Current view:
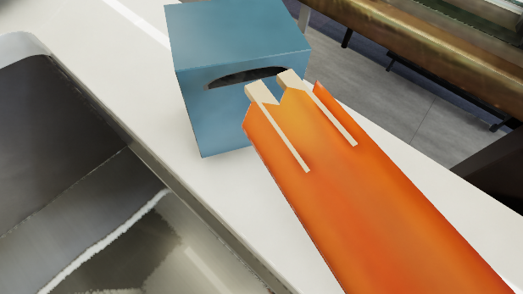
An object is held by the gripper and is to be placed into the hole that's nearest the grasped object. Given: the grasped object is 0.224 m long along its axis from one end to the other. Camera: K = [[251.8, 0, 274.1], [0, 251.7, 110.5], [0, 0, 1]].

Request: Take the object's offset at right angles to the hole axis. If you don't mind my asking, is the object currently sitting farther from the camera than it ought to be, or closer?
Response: closer
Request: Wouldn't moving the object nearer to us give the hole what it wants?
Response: No
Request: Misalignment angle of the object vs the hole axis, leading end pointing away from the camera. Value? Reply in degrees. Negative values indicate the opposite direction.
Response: -3
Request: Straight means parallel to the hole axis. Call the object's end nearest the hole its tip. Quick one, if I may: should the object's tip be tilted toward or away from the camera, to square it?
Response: Away
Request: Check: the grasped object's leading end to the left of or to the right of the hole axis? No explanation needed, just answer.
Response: Right
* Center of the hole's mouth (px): [249, 75]
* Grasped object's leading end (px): [268, 79]
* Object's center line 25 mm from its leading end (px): [323, 150]
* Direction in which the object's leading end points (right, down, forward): [-0.53, -0.71, 0.47]
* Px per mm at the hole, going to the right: 3.1
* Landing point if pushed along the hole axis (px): [256, 53]
